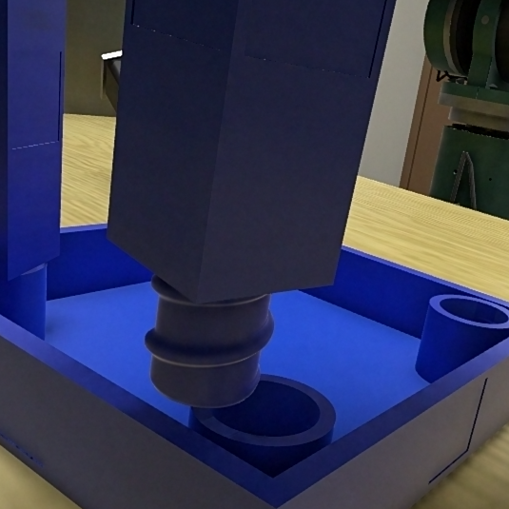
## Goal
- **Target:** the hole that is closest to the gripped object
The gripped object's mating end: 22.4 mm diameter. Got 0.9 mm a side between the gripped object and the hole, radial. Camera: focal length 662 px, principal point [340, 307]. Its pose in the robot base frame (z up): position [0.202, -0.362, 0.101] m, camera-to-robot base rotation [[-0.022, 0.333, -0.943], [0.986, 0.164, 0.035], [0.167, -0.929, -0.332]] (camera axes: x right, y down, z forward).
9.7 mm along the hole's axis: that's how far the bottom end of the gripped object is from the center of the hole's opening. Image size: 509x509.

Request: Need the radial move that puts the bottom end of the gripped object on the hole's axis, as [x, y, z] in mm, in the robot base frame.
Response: [-11.8, 11.7, 0.0]

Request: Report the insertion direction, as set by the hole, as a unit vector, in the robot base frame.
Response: [0.00, 0.00, -1.00]

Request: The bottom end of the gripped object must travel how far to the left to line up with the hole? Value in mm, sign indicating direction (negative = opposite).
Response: -12.9

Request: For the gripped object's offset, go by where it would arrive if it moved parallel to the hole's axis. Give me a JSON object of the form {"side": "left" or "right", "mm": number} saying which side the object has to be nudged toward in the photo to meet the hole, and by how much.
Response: {"side": "right", "mm": 12.9}

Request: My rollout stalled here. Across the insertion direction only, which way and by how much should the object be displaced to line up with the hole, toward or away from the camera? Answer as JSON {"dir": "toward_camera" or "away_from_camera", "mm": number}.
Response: {"dir": "away_from_camera", "mm": 10.4}

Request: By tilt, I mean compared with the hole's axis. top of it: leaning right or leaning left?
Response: right

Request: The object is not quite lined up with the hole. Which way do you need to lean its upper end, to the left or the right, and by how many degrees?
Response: To the left, 2°

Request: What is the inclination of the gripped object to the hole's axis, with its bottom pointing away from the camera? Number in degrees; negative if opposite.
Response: 3

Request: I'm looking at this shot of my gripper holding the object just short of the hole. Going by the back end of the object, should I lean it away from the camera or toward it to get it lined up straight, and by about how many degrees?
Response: Away from the camera, 3°
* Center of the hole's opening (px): [264, 406]
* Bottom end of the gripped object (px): [203, 381]
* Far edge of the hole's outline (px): [265, 380]
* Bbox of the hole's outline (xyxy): [207, 380, 319, 436]
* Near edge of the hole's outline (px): [263, 436]
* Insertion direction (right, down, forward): [-0.17, 0.93, 0.33]
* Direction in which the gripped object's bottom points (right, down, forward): [-0.21, 0.91, 0.37]
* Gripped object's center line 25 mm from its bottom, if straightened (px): [216, 259]
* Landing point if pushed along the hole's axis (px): [198, 424]
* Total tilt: 3°
